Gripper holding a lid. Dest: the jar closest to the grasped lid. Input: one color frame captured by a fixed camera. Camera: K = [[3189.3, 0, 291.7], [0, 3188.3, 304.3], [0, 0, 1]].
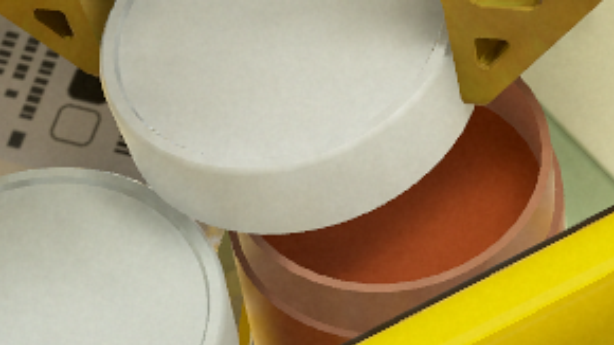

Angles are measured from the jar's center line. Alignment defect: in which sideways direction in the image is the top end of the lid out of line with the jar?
Left
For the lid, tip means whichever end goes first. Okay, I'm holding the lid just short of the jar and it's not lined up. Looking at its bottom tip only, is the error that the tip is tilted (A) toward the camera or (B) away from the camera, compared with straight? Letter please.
A
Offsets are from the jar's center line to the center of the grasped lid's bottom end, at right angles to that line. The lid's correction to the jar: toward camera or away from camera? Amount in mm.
Toward camera, 9.4 mm.
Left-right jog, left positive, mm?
-10.7 mm
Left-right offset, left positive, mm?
10.7 mm
